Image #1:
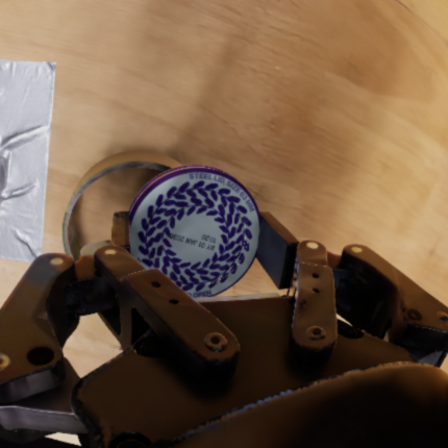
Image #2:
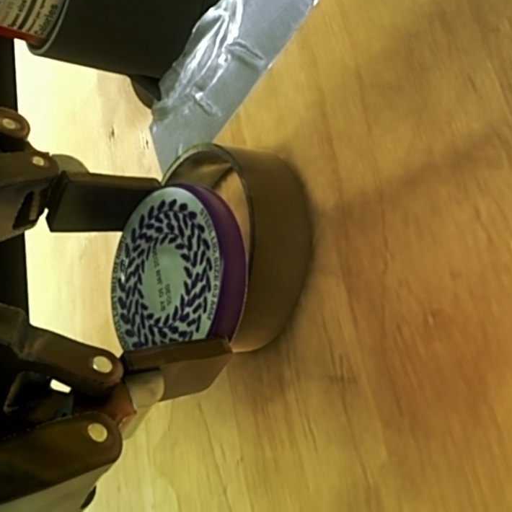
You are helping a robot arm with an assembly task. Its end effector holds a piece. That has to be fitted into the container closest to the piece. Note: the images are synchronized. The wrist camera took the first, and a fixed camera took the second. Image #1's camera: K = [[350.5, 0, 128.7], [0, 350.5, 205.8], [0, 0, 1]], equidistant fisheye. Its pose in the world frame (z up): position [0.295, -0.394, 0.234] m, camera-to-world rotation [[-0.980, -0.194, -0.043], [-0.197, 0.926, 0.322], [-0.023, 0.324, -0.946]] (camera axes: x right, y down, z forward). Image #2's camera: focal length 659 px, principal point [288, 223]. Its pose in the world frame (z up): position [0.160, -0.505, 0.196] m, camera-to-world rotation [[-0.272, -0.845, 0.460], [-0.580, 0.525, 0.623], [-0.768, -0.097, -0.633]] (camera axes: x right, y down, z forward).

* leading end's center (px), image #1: [192, 232]
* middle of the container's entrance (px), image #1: [138, 237]
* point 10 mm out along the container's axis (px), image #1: [138, 245]
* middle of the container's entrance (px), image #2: [192, 248]
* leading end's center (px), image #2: [183, 281]
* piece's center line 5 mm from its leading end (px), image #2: [171, 280]
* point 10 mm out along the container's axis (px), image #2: [169, 246]
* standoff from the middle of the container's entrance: 18.3 mm
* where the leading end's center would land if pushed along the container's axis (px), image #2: [227, 283]
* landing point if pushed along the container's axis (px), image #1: [187, 219]

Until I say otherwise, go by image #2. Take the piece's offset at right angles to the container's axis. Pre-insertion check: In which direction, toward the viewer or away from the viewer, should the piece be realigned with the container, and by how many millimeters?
Away from the viewer, 25.8 mm

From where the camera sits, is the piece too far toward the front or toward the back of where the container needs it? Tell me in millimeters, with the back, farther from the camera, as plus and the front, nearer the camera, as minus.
-25.8 mm

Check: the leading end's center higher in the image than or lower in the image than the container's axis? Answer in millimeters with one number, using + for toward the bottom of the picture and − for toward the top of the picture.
12.1

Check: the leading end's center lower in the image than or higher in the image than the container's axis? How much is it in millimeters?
lower, 12.1 mm

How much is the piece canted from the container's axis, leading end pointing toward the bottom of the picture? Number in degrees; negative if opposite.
1.7

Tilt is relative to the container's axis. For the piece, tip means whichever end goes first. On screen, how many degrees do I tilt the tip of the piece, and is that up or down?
1.7°, up

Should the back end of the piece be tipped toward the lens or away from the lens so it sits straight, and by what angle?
Away from the lens, 5.2°

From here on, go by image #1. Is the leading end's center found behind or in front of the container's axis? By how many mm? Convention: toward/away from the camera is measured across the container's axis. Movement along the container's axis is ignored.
in front, 5.6 mm

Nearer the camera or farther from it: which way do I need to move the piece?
Farther from it.

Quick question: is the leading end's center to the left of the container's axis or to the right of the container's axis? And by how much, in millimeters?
right, 27.9 mm
